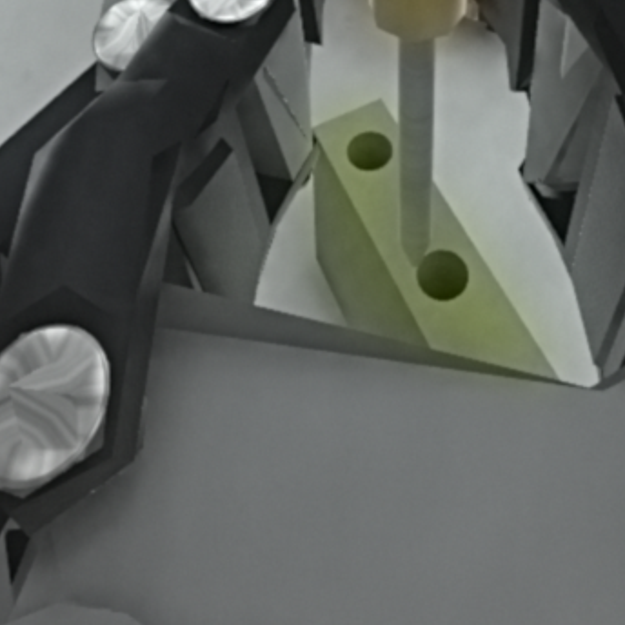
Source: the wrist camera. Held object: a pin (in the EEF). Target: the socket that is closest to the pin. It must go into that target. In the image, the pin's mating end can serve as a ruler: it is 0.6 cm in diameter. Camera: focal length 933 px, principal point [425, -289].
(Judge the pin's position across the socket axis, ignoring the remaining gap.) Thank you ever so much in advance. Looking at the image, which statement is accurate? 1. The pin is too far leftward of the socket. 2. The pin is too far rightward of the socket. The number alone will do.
1
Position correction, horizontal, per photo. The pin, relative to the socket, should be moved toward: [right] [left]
Right
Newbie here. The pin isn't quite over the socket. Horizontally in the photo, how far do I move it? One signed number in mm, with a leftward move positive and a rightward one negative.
-5.4 mm
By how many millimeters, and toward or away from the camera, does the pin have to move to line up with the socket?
6.8 mm away from the camera.
